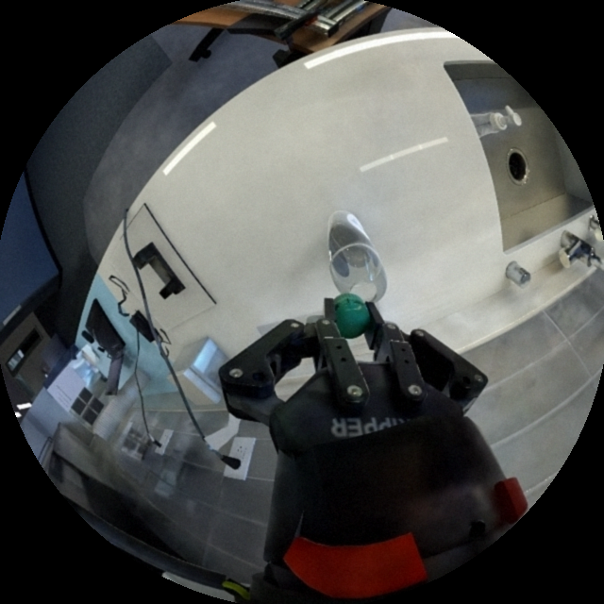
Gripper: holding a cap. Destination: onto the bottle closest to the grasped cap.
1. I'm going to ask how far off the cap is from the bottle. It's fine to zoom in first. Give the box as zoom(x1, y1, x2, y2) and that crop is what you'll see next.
zoom(290, 250, 390, 350)
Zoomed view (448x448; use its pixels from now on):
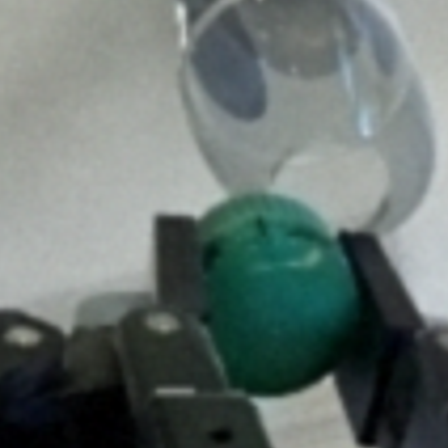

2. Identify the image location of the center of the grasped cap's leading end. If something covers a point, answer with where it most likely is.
[257, 270]

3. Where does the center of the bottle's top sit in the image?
[327, 185]

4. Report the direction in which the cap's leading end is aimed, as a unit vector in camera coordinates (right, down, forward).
[0.06, -0.37, 0.93]

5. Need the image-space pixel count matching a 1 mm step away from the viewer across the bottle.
4.4

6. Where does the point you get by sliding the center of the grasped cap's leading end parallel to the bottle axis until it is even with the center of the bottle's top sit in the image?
[251, 209]

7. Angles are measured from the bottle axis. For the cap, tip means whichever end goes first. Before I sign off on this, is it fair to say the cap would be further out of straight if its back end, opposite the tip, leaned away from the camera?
No

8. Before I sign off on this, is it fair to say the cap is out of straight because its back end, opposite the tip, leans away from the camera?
No

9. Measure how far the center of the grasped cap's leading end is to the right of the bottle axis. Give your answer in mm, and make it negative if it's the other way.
-15

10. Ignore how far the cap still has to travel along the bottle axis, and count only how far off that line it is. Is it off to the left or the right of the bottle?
left

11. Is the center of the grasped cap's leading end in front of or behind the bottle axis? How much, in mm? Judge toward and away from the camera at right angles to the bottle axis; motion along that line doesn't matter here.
behind, 3 mm
